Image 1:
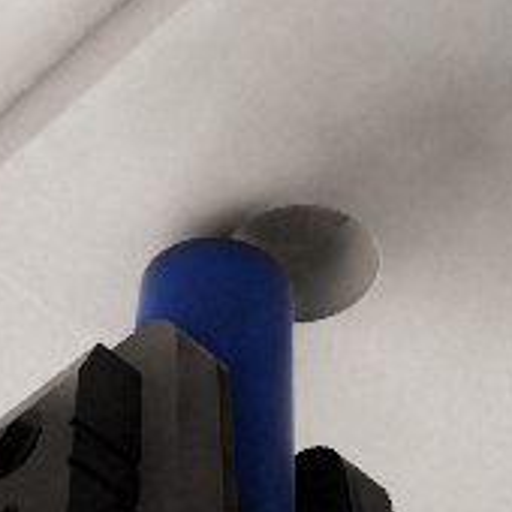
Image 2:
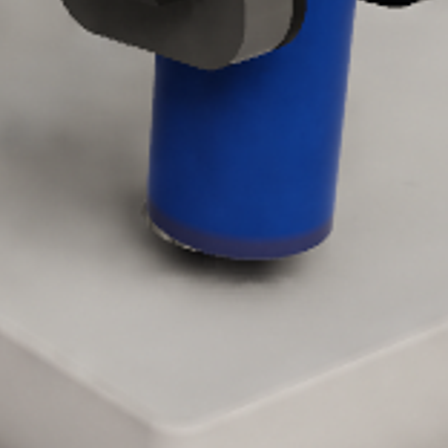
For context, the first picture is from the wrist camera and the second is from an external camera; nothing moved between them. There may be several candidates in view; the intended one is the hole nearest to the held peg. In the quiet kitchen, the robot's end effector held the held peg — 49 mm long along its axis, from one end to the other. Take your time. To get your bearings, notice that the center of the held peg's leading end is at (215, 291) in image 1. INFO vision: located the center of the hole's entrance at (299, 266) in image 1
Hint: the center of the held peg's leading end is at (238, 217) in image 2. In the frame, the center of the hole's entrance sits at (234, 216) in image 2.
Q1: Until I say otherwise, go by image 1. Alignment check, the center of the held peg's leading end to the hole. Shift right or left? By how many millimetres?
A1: Right, 9.0 mm

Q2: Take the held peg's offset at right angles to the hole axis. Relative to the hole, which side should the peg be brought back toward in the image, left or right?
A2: Right

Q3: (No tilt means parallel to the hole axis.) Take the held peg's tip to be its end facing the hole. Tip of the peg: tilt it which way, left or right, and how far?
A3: 4° to the left

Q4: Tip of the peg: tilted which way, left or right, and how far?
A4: 4° to the right
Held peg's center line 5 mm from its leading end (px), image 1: (213, 324)
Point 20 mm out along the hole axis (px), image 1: (314, 403)
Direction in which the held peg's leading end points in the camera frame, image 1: [0.14, -0.65, 0.75]
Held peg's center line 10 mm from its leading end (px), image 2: (246, 115)
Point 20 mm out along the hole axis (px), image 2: (245, 15)
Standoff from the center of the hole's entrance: 4.1 mm
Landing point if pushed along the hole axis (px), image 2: (235, 259)
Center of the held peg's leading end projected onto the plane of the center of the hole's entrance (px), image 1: (214, 265)

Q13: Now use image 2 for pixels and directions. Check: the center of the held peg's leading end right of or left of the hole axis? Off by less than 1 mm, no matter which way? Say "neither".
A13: neither
